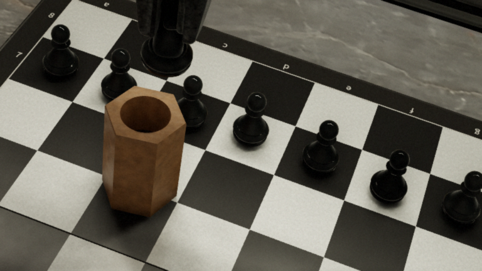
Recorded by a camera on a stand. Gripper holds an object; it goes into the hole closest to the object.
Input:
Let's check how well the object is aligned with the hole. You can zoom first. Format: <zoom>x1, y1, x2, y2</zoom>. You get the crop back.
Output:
<zoom>90, 0, 310, 220</zoom>
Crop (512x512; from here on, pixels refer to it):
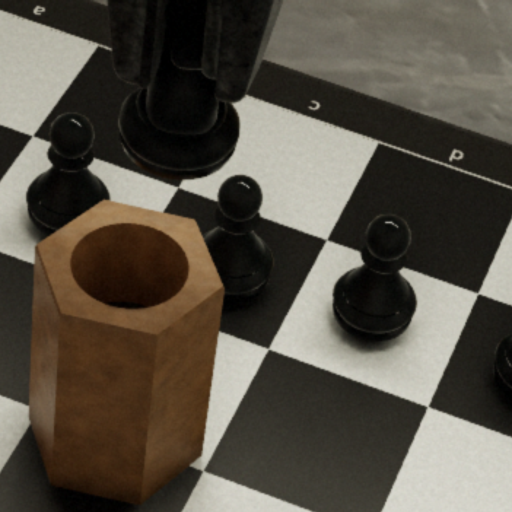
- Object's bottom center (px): [177, 143]
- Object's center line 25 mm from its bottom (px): [192, 15]
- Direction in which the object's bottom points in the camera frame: [-0.15, 0.68, 0.72]
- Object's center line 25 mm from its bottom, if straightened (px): [190, 16]
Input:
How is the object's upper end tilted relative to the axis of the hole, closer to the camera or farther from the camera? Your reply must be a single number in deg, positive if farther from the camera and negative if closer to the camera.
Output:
+1
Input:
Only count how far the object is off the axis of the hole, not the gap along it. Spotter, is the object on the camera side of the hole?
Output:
No
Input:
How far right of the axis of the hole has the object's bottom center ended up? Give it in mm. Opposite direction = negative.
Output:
+5.6
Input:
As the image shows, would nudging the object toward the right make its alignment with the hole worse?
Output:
Yes
